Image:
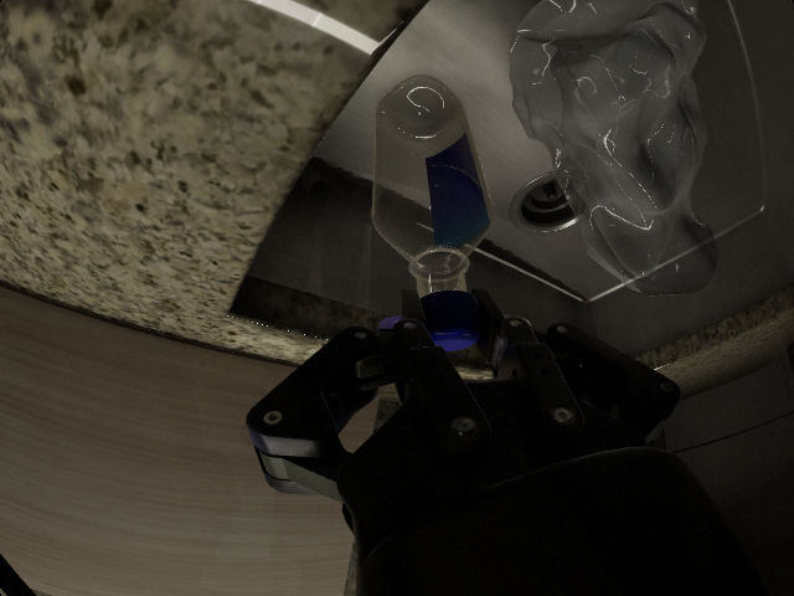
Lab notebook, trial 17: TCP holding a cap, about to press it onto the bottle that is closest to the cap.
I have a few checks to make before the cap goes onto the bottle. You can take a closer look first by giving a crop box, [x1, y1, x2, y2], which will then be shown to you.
[370, 240, 500, 370]
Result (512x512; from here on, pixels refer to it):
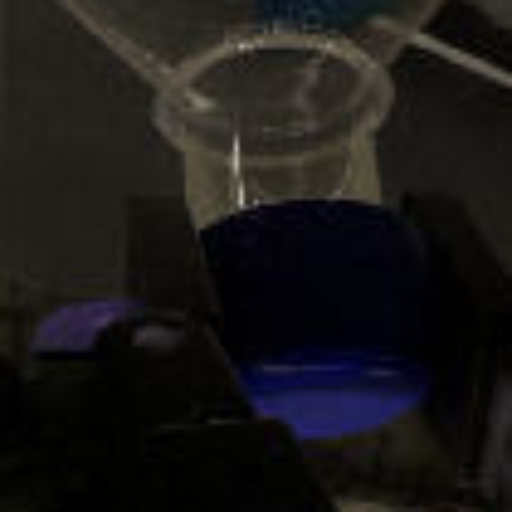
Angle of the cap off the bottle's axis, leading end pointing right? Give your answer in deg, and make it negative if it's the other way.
0
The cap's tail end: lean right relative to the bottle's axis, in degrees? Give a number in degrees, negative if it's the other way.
0
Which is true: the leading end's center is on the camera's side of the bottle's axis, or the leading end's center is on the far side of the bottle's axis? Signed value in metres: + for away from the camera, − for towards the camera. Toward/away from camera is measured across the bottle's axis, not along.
-0.0054
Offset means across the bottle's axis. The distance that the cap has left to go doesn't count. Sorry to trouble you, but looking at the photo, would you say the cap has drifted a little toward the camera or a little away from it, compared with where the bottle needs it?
toward
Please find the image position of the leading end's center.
(300, 254)
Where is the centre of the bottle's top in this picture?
(287, 244)
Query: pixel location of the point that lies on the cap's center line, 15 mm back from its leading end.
(311, 369)
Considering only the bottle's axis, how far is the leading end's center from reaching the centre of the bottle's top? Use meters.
0.0043 m
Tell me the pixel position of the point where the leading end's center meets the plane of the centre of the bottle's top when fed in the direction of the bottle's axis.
(297, 223)
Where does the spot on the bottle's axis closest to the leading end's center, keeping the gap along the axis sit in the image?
(290, 274)
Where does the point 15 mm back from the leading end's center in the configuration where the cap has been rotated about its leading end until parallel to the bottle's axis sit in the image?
(310, 368)
